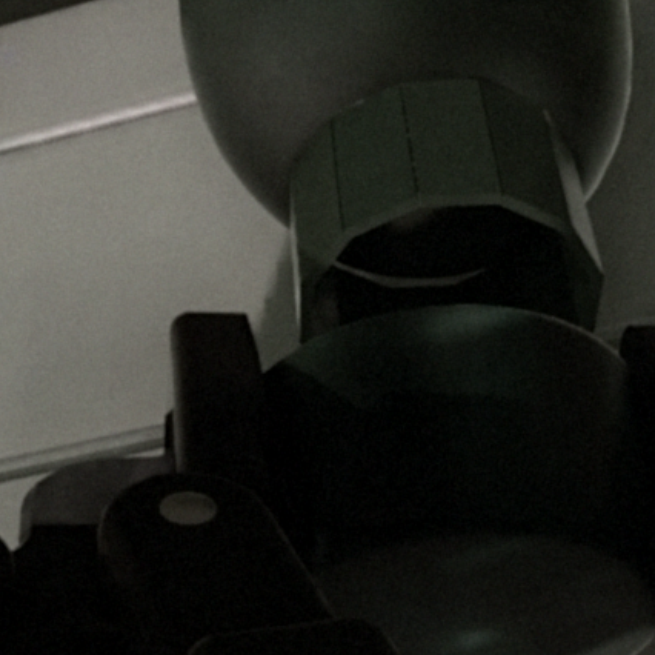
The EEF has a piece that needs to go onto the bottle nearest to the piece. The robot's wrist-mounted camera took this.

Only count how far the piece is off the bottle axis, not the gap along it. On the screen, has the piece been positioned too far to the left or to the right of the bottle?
It has been positioned too far to the left.

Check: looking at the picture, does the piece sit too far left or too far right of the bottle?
Too far left

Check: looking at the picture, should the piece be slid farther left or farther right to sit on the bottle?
Farther right

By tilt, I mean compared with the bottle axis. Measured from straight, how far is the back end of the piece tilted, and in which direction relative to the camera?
7°, away from the camera

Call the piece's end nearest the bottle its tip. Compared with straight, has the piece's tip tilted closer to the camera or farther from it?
Closer to the camera.

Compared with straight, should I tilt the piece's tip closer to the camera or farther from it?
Farther from the camera.

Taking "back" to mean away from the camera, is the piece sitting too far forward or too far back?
too far forward

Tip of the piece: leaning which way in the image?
Right

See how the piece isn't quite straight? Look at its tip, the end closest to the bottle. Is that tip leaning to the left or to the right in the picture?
Right

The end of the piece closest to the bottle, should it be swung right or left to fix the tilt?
It should be swung left.
